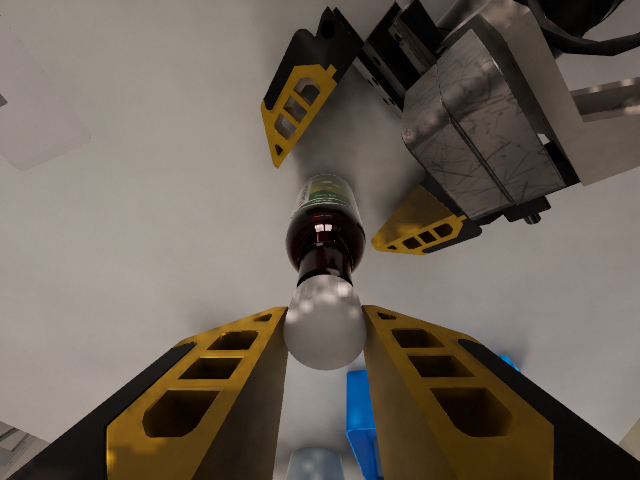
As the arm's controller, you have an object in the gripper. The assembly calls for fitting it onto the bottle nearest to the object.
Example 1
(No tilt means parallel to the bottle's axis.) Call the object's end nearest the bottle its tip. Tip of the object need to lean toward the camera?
Yes
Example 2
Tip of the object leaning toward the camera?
No
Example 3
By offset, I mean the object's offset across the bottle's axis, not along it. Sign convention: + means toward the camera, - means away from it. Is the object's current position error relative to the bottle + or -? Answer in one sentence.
The error is -.
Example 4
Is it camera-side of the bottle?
No.
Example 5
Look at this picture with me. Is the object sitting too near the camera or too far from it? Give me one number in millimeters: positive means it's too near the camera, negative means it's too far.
-2.7 mm
